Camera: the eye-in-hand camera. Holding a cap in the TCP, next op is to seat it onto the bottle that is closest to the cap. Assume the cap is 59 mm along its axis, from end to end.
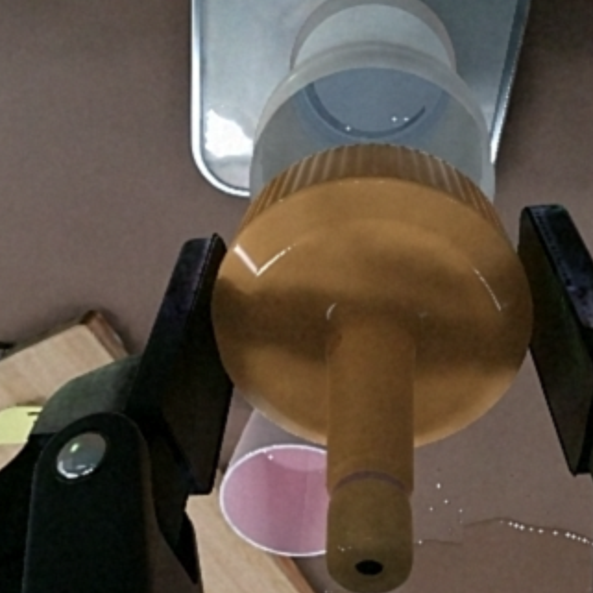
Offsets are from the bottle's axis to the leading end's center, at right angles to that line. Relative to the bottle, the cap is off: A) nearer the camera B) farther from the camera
B
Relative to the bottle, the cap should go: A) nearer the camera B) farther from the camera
A
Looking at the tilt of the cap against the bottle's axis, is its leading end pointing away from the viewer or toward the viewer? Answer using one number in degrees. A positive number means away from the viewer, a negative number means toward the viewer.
0
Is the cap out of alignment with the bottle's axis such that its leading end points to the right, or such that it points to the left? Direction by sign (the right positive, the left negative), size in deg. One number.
0
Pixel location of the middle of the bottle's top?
[372, 170]
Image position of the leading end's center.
[371, 277]
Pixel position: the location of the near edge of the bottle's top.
[371, 49]
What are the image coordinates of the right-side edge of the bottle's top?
[490, 169]
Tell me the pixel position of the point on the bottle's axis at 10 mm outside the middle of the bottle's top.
[372, 185]
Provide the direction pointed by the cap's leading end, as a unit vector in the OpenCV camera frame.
[0.03, -0.38, 0.92]
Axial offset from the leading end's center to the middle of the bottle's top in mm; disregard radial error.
20 mm
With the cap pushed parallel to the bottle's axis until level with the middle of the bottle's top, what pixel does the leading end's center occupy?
[370, 234]
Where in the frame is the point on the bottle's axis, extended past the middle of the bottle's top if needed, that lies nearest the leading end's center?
[372, 204]
